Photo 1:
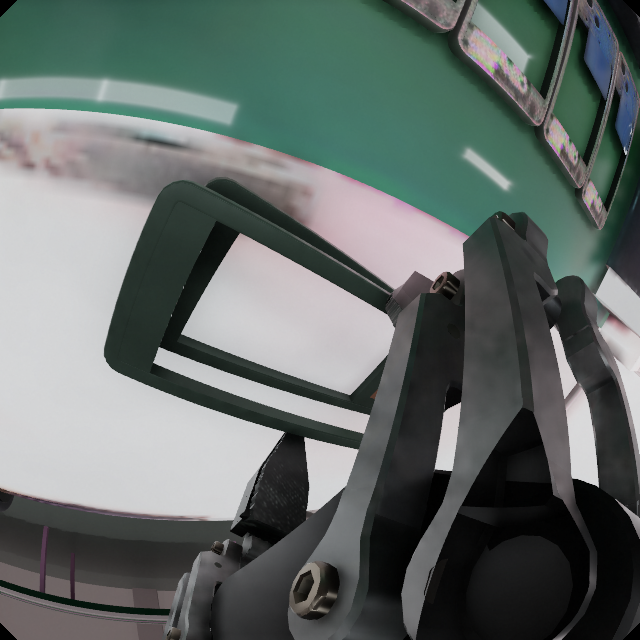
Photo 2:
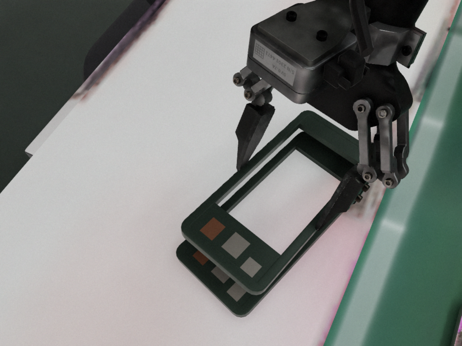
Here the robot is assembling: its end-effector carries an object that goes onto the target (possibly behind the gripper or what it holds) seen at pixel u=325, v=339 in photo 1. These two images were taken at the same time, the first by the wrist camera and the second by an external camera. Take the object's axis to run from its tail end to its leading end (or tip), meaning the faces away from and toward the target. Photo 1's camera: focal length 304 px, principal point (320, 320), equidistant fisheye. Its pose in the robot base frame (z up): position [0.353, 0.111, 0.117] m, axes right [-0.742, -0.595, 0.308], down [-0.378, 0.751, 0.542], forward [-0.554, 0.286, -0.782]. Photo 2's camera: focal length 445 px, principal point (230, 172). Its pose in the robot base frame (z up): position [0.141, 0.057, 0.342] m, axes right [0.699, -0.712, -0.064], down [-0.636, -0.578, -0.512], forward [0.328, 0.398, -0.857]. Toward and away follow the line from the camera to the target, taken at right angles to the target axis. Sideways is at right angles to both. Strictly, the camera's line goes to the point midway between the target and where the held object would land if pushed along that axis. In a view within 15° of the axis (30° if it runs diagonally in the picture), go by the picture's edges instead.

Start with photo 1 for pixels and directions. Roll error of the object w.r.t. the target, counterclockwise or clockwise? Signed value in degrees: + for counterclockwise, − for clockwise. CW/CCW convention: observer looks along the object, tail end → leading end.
3
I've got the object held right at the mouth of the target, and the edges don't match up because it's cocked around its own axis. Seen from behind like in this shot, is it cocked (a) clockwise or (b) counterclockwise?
b
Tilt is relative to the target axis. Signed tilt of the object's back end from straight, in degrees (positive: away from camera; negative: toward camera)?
-8°
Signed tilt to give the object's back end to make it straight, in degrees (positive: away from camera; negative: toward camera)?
+8°
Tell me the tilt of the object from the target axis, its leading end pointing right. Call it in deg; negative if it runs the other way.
2
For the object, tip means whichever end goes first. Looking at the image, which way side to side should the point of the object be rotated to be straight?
Left
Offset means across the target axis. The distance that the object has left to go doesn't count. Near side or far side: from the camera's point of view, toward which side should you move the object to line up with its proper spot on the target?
Far side
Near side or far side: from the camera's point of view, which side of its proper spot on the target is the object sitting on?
Near side
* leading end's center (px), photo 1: (321, 360)
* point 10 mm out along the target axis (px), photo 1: (332, 351)
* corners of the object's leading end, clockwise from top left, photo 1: (174, 170), (480, 354), (396, 450), (105, 355)
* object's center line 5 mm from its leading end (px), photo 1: (324, 366)
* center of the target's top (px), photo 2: (276, 212)
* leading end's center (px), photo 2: (284, 192)
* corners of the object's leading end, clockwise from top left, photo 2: (176, 231), (305, 112), (378, 159), (256, 300)
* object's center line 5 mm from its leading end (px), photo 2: (285, 189)
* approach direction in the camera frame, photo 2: [0.06, 0.51, 0.86]
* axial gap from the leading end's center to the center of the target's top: 20 mm
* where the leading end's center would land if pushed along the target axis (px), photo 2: (283, 203)
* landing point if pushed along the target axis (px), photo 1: (308, 333)
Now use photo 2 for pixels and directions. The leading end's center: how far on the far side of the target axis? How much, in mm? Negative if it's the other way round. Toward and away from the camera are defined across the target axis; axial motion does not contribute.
9
